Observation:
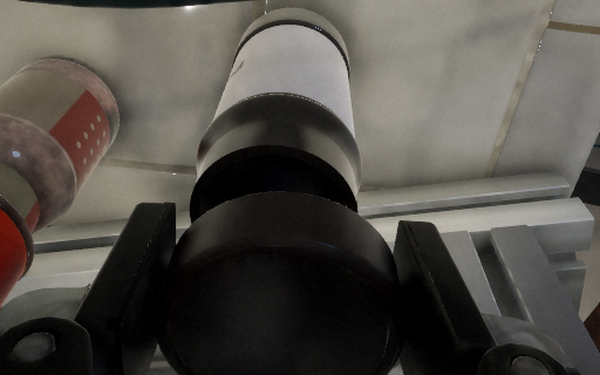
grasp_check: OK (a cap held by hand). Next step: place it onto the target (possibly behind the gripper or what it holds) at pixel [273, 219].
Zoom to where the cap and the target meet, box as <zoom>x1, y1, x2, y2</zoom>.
<zoom>160, 0, 520, 360</zoom>
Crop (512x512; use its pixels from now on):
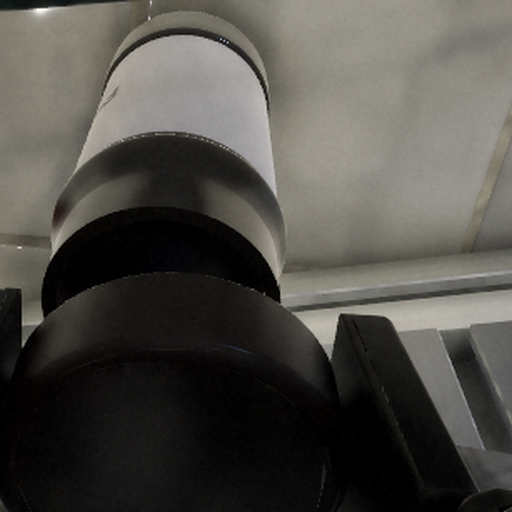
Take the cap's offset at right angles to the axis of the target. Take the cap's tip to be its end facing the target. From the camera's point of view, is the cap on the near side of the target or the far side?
The near side.
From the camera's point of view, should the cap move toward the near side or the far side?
Toward the far side.
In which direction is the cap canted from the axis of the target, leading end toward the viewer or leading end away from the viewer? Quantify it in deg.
1° away
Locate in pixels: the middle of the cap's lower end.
(174, 405)
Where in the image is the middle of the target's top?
(160, 312)
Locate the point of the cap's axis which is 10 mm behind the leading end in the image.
(171, 460)
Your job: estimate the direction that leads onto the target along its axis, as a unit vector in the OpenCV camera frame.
[0.02, -0.55, 0.83]
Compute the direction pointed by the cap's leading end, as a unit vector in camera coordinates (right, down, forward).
[0.01, -0.54, 0.84]
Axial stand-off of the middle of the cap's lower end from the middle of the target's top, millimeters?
23.7 mm
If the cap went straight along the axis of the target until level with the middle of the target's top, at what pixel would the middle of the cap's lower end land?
(181, 304)
